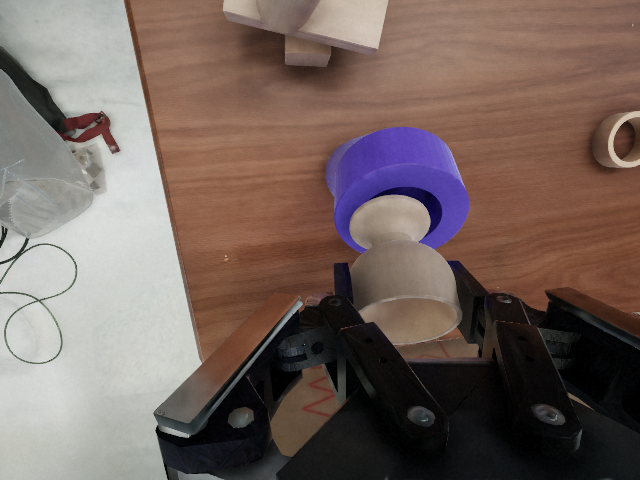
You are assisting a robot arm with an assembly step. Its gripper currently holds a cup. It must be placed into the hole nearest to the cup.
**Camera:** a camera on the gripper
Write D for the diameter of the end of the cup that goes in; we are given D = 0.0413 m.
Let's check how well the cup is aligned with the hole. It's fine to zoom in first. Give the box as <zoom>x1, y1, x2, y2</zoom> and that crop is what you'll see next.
<zoom>260, 130, 510, 380</zoom>
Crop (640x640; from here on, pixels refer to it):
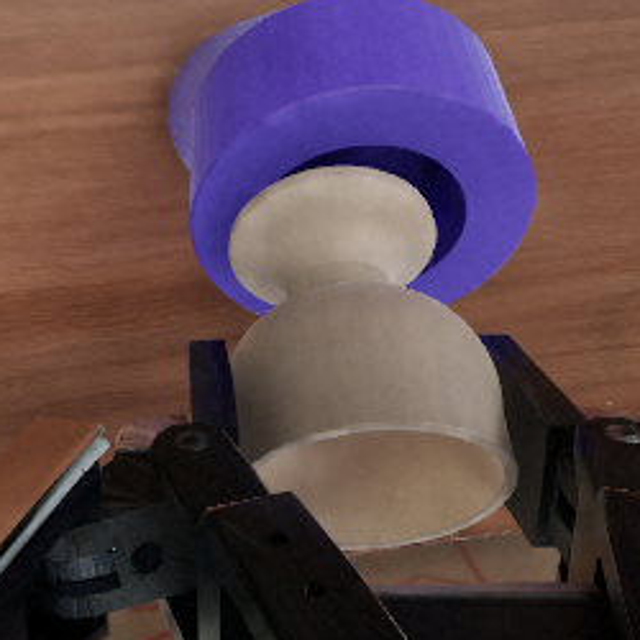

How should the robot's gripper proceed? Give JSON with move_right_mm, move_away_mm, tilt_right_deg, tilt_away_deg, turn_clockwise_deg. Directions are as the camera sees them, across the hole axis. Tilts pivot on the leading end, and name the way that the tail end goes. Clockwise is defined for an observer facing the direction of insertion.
{"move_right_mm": 6.2, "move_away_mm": 3.0, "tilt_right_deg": -1, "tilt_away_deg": -3, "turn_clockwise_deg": 0}

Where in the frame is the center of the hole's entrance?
(358, 226)

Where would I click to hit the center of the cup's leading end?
(329, 235)

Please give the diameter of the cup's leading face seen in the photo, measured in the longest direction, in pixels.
204 px

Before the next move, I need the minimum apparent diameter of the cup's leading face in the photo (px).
132 px

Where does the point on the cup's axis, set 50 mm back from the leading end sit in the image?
(364, 454)

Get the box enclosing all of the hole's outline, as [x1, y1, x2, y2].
[254, 145, 466, 294]

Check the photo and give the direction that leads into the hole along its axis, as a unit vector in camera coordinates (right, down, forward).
[0.03, -0.74, 0.67]

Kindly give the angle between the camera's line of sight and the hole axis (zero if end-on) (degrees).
45.3°

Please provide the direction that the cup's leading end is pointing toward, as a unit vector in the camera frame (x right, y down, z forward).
[0.01, -0.77, 0.63]

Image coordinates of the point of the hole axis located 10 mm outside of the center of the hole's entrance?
(364, 261)

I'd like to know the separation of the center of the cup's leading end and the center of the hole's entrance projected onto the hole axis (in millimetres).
4 mm

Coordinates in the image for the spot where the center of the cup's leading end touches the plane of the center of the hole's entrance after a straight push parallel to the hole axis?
(327, 221)

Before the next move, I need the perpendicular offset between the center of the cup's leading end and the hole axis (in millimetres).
7 mm
